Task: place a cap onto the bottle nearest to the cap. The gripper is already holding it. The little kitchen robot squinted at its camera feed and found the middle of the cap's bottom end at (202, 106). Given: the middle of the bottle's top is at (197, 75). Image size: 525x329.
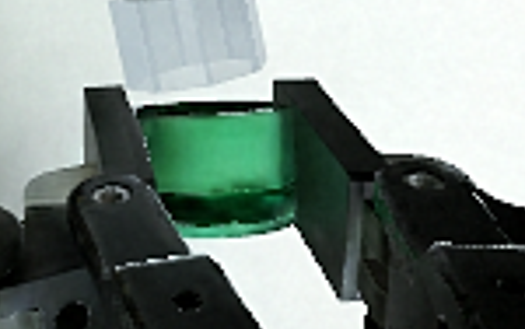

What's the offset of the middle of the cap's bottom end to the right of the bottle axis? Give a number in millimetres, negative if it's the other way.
-0.3
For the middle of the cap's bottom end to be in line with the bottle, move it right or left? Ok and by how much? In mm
0.3 mm right
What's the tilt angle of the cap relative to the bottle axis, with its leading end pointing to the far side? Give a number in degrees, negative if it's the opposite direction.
7
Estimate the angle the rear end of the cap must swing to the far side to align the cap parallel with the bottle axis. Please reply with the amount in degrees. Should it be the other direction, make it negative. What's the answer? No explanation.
7
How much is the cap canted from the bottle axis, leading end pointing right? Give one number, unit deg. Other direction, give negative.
8
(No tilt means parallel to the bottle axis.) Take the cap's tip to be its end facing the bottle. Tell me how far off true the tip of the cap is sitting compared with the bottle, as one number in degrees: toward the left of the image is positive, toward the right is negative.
-8°
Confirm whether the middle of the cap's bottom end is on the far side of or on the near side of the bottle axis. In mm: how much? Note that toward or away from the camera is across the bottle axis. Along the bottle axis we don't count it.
Unclear from this view: somewhere between 10.0 mm to the near side and 5.0 mm to the far side. I'd look again from closer, or from another side.
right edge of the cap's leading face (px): (292, 103)
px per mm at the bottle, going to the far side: 1.0
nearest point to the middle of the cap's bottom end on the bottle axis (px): (203, 104)
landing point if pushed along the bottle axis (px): (195, 76)
